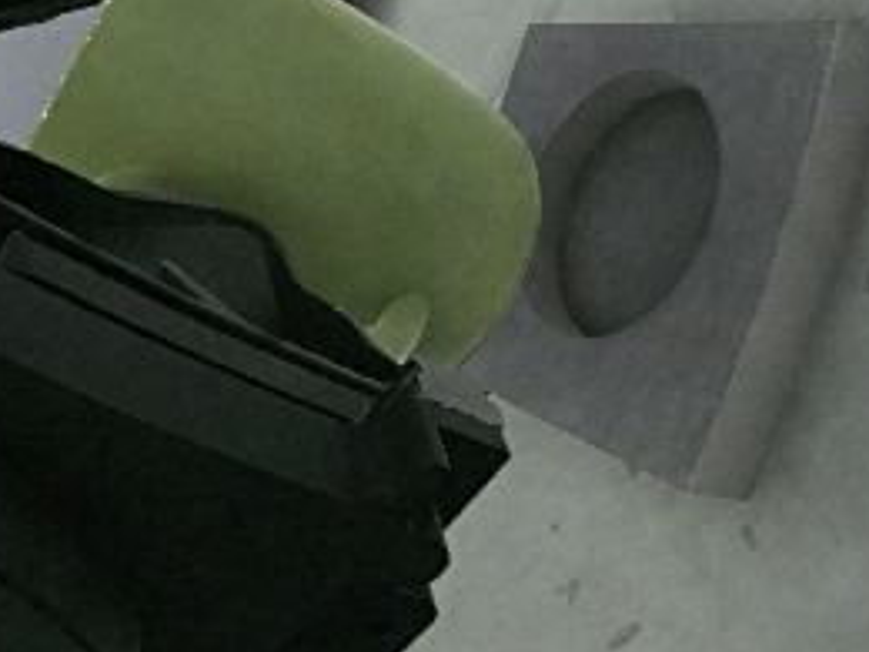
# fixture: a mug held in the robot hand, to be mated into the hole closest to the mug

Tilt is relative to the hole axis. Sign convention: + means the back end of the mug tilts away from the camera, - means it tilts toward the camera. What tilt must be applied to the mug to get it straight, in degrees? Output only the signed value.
-15

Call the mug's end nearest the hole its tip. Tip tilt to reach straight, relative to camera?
15° away from the camera.

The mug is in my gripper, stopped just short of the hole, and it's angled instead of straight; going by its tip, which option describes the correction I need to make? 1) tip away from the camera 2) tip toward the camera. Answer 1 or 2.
1

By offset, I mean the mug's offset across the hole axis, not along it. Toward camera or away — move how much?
11 mm away from the camera.

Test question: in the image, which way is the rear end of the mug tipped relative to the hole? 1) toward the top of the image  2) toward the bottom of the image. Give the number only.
1

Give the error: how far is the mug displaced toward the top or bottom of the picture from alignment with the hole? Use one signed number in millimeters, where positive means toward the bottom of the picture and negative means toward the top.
+29 mm
